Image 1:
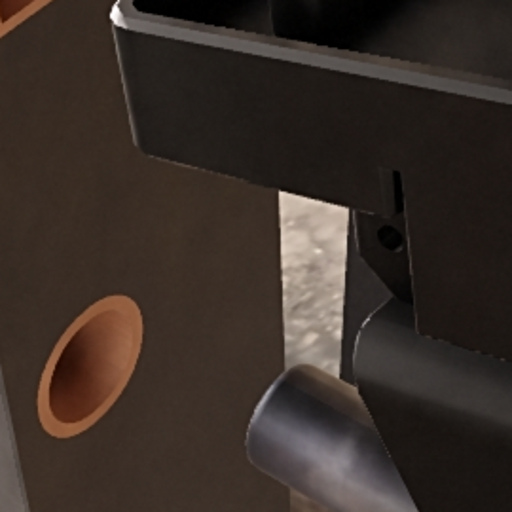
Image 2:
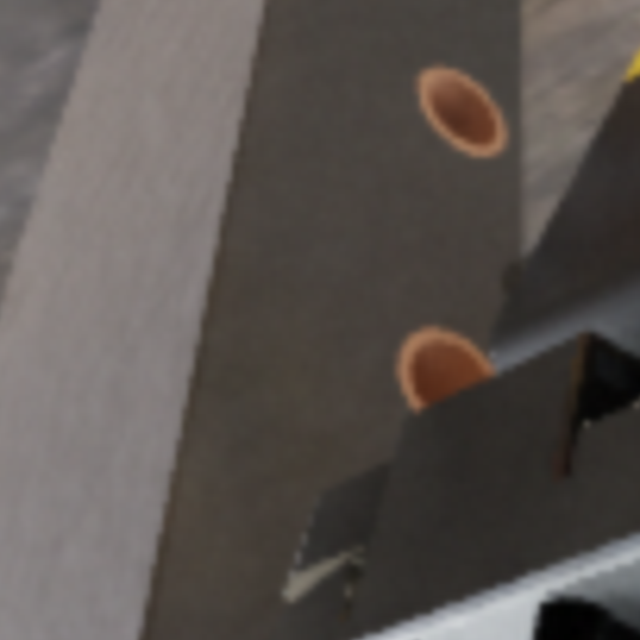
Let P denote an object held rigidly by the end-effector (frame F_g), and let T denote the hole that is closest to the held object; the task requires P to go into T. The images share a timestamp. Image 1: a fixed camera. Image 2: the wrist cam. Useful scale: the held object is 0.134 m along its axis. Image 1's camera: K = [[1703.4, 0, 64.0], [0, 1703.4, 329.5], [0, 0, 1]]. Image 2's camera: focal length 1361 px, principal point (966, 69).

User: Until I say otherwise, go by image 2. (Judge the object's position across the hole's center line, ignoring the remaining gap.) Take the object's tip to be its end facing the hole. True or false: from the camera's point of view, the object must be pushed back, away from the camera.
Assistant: True
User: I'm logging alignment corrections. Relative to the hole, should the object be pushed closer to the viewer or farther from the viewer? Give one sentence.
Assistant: It should be pushed farther from the viewer.
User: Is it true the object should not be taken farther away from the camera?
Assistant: No
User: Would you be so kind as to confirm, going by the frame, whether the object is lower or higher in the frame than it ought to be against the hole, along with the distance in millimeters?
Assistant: Higher, 3.2 mm
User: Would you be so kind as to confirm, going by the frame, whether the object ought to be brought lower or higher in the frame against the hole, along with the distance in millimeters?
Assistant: Lower, 3.2 mm
